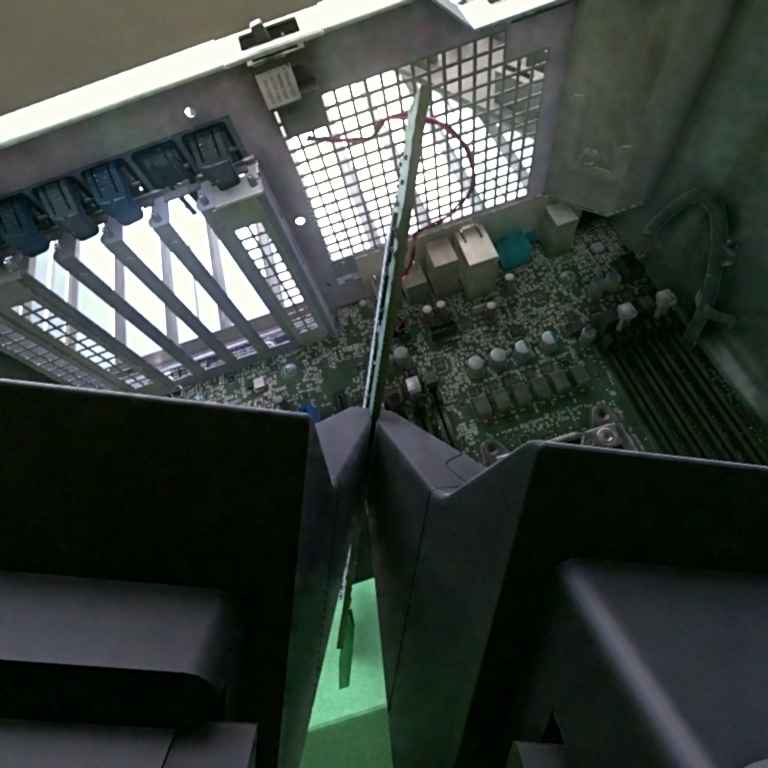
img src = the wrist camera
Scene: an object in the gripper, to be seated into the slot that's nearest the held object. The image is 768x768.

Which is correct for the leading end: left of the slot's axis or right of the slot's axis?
Right
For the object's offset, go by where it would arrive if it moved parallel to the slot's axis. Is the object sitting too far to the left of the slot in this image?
No
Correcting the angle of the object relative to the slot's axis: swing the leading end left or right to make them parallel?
Right
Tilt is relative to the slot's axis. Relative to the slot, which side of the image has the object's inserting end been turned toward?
Left
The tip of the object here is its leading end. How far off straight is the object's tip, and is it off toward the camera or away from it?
27°, away from the camera
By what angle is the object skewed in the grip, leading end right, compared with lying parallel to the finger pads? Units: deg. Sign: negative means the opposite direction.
0
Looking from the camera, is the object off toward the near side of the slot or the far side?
Far side
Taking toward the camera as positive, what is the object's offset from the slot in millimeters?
-9 mm
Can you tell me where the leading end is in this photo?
(343, 600)
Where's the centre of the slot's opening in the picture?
(347, 643)
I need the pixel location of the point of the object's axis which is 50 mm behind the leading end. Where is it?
(363, 471)
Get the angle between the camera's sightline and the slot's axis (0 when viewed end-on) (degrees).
56 degrees
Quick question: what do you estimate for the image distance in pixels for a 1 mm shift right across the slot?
3.6
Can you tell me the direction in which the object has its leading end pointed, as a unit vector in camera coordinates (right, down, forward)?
[-0.14, 0.89, 0.44]
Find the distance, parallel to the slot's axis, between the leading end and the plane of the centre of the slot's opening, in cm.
0.7 cm
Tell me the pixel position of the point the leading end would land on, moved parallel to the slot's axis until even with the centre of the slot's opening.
(351, 620)
